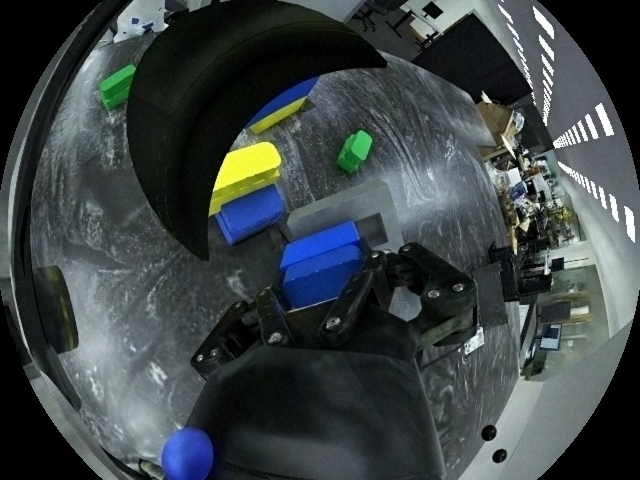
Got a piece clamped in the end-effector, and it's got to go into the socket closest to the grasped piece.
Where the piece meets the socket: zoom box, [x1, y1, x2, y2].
[220, 150, 420, 350]
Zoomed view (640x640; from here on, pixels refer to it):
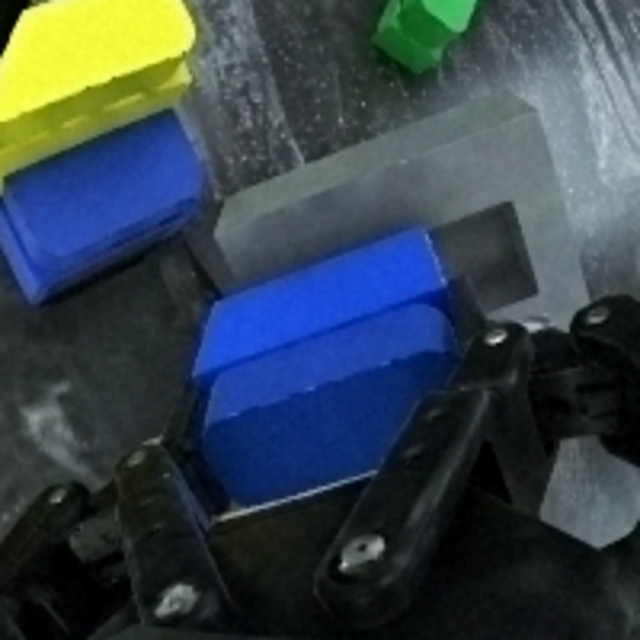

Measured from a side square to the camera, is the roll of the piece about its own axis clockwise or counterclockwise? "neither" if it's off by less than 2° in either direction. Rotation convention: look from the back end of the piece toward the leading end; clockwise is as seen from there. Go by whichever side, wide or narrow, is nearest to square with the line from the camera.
Counterclockwise

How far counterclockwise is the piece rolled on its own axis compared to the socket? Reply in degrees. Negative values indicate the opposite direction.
-0.2

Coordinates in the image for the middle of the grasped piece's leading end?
[335, 312]

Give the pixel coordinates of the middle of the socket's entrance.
[425, 286]

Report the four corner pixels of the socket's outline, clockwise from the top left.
[303, 278], [512, 199], [540, 293], [343, 366]

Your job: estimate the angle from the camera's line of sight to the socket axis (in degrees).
27.0°

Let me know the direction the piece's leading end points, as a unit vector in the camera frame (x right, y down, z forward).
[0.00, -0.43, 0.90]

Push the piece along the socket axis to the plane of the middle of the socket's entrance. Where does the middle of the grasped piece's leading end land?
[334, 298]
